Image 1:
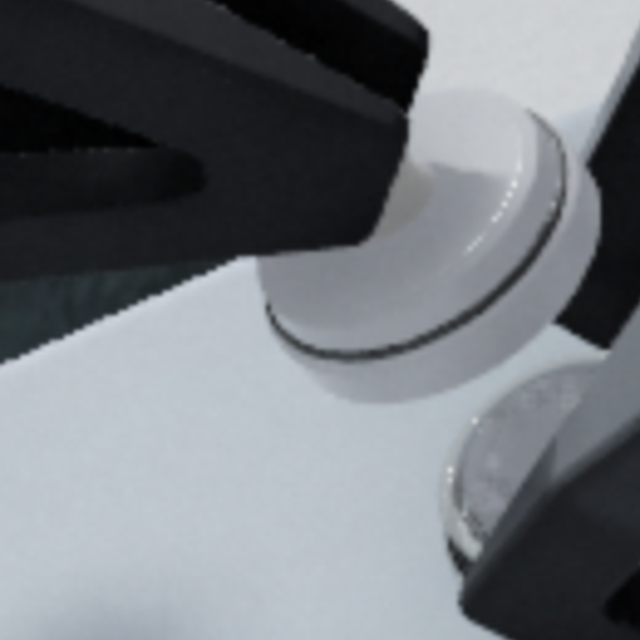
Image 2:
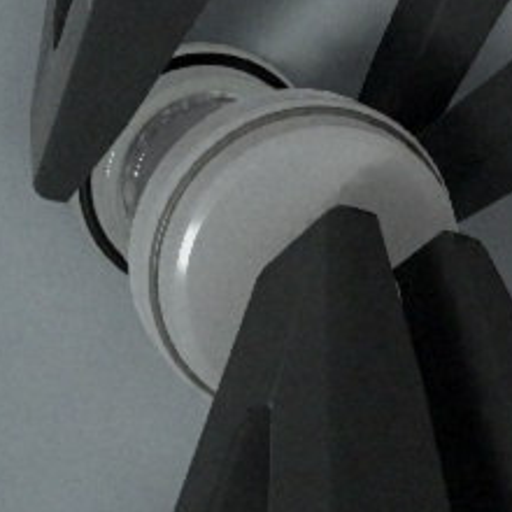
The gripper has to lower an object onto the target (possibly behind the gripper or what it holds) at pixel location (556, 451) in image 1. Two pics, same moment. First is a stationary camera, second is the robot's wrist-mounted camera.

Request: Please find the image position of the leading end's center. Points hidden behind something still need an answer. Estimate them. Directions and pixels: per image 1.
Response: (440, 272)
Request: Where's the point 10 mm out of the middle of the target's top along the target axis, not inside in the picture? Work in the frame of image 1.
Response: (509, 392)
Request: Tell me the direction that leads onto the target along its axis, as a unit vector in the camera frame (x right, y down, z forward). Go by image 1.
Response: [0.63, 0.50, 0.59]
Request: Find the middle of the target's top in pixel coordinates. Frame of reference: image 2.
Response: (219, 187)
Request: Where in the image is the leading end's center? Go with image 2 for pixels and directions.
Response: (286, 246)
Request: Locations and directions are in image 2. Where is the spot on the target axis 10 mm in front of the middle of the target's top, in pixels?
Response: (247, 212)
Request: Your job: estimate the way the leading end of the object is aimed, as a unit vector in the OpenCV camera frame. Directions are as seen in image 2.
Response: [-0.36, -0.22, 0.91]
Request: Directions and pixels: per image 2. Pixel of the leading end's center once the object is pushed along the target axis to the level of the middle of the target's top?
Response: (206, 177)
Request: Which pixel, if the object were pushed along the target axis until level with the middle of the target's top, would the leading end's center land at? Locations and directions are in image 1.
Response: (566, 435)
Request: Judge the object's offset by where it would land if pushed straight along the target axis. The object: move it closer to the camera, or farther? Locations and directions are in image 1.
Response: Closer
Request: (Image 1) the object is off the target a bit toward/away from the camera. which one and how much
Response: away, 1.0 mm
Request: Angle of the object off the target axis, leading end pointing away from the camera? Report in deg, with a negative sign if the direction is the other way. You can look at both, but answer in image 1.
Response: -0.9
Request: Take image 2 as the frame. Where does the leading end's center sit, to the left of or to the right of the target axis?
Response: left
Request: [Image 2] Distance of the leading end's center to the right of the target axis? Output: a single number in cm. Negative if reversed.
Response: -0.14
